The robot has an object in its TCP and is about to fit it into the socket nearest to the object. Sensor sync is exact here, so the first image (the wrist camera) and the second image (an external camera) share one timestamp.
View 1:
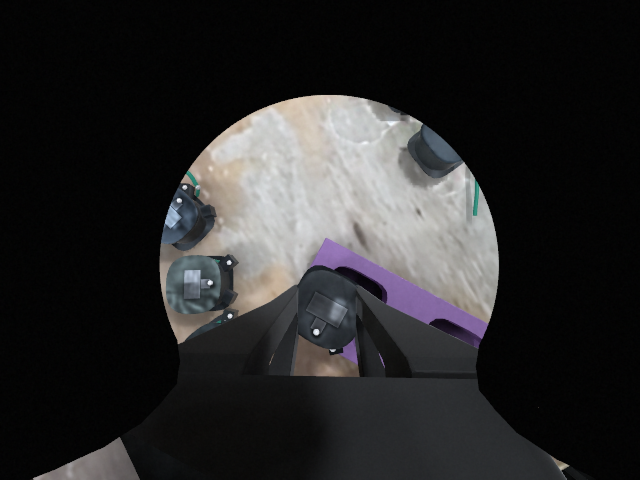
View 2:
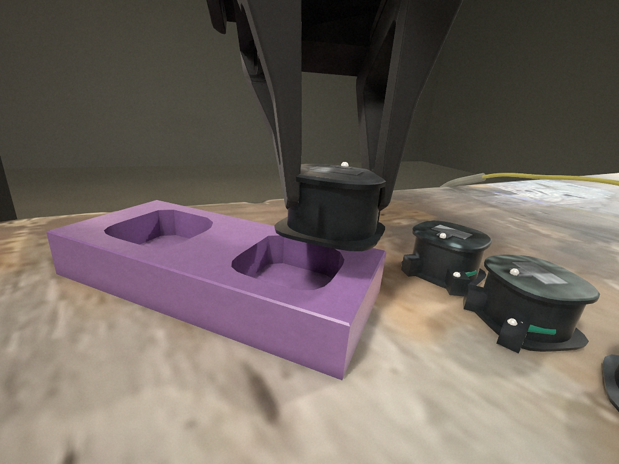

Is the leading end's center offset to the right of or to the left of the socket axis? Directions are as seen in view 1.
Left
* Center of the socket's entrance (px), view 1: (349, 304)
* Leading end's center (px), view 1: (325, 305)
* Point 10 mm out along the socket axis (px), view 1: (351, 306)
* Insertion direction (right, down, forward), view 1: [0.03, 0.13, 0.99]
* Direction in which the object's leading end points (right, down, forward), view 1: [0.03, 0.10, 1.00]
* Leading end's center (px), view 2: (332, 228)
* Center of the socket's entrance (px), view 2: (292, 258)
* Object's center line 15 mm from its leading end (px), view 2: (336, 188)
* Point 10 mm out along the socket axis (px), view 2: (293, 234)
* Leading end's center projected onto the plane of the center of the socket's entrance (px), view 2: (329, 260)
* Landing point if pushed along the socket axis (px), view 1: (325, 303)

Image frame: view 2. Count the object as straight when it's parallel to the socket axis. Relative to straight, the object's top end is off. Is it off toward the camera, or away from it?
away

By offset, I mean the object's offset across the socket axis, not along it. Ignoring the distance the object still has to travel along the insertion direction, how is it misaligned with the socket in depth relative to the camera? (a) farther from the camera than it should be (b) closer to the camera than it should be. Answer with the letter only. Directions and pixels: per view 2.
a
